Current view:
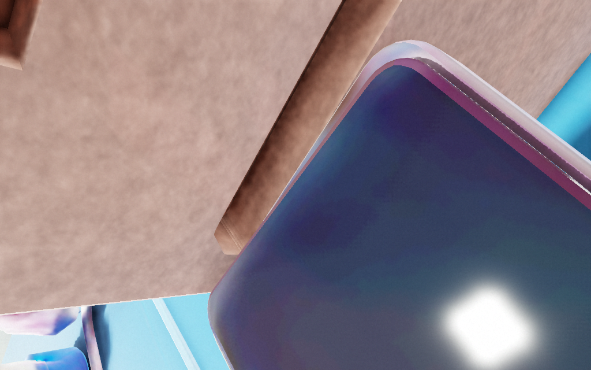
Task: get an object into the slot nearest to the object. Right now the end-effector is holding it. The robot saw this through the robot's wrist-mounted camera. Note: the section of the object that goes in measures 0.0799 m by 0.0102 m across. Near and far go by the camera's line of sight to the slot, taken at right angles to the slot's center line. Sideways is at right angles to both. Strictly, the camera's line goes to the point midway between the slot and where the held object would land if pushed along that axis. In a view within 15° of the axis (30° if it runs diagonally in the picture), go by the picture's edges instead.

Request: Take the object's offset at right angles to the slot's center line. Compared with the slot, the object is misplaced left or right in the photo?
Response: Left

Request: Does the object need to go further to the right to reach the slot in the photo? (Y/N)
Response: Y

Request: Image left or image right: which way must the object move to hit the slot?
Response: Image right

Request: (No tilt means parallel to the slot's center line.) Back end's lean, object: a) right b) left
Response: b

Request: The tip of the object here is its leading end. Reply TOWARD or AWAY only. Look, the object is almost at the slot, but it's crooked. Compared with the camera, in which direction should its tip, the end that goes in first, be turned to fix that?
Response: AWAY

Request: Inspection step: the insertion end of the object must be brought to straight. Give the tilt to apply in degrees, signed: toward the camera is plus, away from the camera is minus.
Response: -5°

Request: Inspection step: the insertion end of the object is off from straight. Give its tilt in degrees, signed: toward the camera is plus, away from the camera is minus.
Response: 5°

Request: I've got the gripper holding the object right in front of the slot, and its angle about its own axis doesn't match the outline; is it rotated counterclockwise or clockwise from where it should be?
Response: It's rotated 2° counterclockwise from where it should be.

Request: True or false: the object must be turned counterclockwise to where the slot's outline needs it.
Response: False

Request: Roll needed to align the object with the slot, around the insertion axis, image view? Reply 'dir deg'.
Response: cw 2
